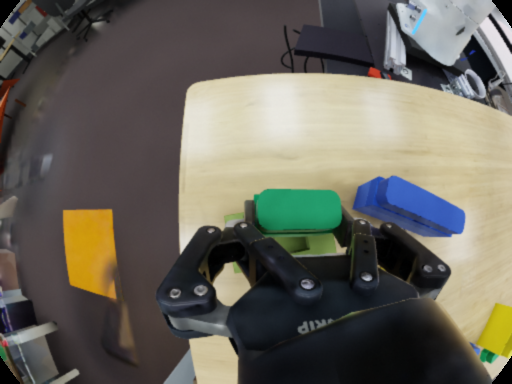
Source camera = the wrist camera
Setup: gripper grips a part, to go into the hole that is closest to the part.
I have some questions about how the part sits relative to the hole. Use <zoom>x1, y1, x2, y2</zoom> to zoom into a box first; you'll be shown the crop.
<zoom>190, 150, 380, 340</zoom>
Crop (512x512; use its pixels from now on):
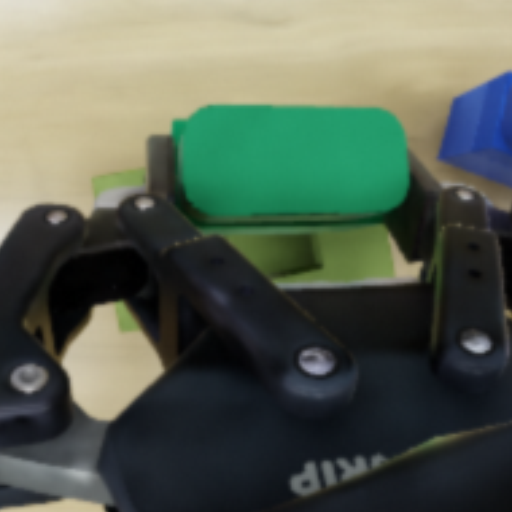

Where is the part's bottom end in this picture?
(257, 190)

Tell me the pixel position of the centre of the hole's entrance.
(227, 241)

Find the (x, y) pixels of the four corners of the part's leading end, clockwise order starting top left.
(167, 145), (340, 146), (344, 231), (167, 235)

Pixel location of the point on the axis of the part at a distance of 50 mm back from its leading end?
(293, 164)

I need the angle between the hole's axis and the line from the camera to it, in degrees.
4°

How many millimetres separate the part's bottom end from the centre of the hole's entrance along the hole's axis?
Hard to tell from nearly end-on: about 0 to 17 mm. A look from the side would settle it.

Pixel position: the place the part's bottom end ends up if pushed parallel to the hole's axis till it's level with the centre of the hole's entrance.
(256, 190)

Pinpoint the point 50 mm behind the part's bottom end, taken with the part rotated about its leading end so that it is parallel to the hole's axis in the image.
(270, 185)

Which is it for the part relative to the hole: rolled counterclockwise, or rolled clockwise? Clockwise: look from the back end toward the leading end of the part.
Clockwise

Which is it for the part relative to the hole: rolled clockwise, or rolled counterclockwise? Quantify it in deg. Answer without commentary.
Clockwise, 11°

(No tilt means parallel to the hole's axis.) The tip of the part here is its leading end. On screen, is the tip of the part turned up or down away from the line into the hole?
down

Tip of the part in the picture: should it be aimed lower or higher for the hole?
higher

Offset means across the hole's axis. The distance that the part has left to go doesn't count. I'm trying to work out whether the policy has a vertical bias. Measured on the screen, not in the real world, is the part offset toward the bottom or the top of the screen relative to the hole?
Top

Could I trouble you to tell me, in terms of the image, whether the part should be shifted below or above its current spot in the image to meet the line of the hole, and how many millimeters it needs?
Below, 18.5 mm
